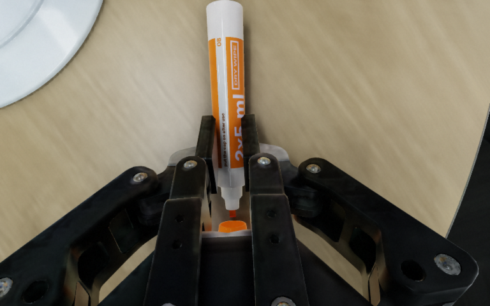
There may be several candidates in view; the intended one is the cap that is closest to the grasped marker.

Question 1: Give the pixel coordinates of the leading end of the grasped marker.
[232, 218]

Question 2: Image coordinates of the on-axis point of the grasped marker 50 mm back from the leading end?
[229, 127]

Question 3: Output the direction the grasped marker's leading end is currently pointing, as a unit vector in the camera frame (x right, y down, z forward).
[0.03, 0.99, 0.11]

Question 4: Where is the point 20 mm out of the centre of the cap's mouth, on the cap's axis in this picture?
[231, 187]

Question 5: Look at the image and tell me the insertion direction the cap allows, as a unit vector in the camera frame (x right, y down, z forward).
[0.03, 1.00, 0.03]

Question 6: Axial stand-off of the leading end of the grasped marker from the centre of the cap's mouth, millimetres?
3 mm

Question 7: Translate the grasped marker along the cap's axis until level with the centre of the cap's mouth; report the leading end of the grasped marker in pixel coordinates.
[233, 223]

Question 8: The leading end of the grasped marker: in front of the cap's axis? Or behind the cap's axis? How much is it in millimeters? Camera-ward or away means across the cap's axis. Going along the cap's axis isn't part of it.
behind, 2 mm

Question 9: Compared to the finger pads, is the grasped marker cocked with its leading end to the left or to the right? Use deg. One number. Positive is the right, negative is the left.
-1

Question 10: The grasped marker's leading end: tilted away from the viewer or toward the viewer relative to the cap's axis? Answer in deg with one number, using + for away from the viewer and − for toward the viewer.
+5
